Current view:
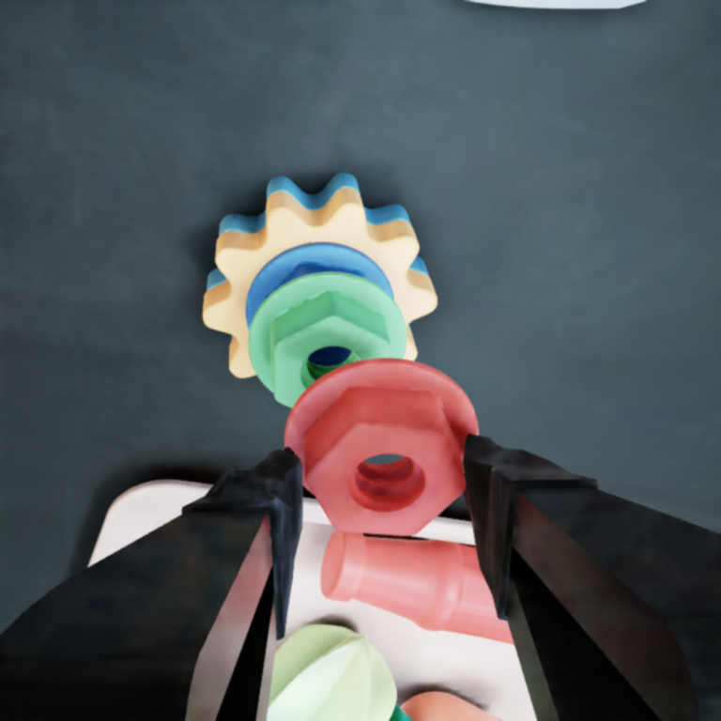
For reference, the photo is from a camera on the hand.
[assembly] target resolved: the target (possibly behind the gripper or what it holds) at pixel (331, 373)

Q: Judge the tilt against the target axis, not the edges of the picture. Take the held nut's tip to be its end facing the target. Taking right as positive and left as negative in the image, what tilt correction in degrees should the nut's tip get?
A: -3°
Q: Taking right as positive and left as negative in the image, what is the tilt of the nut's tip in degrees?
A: 3°
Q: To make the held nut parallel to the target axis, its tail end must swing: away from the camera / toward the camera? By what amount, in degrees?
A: 0°
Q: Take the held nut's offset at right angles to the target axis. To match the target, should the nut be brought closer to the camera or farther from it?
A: Farther
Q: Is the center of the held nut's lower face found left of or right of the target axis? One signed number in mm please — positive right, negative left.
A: 7.4
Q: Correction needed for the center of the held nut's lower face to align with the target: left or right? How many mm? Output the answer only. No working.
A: Left, 7.4 mm
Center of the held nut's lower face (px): (381, 435)
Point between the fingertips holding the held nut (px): (378, 455)
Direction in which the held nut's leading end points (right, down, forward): [-0.05, -0.56, 0.83]
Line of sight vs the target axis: 35°
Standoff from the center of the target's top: 26.0 mm
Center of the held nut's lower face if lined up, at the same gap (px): (342, 454)
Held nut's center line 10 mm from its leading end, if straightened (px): (388, 472)
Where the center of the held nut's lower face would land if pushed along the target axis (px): (365, 356)
